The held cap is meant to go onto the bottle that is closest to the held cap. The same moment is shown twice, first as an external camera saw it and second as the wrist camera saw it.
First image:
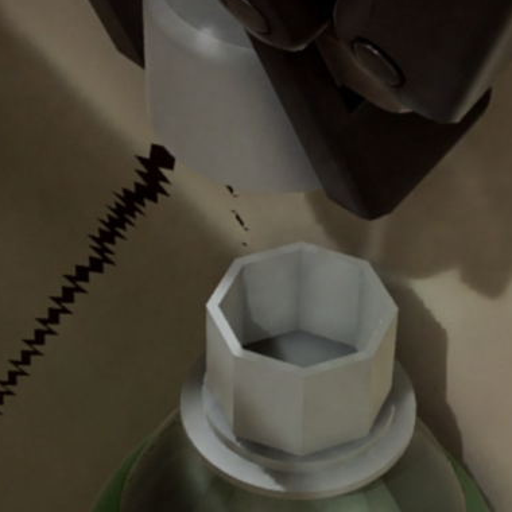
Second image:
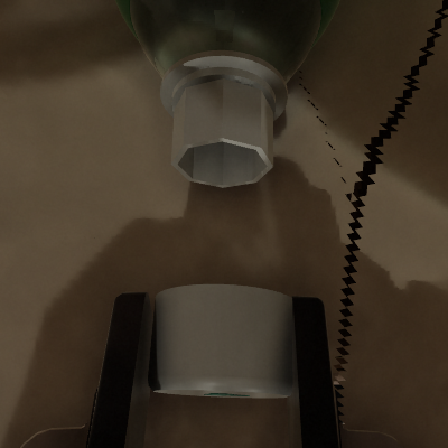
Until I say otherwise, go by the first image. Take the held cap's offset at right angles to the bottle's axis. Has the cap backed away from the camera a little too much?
No

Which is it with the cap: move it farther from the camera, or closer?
Move it farther from the camera, 1.6 mm.

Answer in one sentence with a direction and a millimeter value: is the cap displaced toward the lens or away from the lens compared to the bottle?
It is displaced 1.6 mm toward the lens.

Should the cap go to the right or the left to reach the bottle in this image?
The right

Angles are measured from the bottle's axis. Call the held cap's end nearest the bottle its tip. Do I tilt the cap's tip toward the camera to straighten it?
Yes.

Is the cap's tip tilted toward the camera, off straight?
No.

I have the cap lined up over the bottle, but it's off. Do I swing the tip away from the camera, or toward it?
Toward the camera.
